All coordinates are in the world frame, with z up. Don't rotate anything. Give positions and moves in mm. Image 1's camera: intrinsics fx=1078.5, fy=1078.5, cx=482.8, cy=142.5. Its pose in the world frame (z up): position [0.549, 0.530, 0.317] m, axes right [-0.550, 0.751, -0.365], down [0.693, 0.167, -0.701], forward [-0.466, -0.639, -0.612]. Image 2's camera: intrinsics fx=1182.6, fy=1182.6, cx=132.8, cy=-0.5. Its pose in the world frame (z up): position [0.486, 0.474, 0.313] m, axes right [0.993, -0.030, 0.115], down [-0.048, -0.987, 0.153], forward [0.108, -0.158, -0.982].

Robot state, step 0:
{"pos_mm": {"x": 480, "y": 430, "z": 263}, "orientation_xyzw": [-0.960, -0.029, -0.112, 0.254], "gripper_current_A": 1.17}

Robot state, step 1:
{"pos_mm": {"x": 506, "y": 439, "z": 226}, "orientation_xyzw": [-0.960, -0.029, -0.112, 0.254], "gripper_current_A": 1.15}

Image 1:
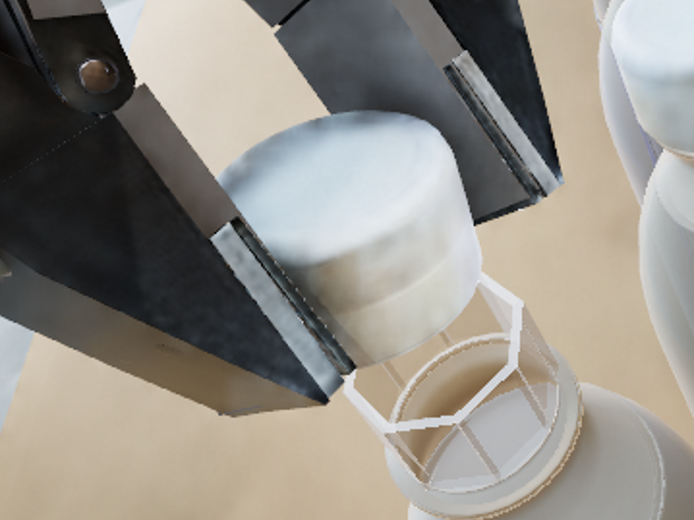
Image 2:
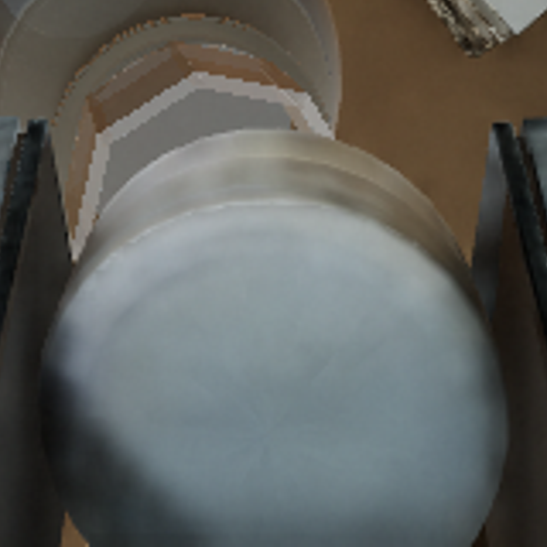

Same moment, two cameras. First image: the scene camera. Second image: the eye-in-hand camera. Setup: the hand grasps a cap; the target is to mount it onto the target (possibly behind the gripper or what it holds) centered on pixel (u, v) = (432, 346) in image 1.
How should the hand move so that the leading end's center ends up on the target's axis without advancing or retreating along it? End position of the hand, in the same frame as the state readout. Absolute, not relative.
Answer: {"x": 504, "y": 443, "z": 226}
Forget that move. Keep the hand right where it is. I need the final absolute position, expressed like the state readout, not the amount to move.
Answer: {"x": 506, "y": 439, "z": 226}
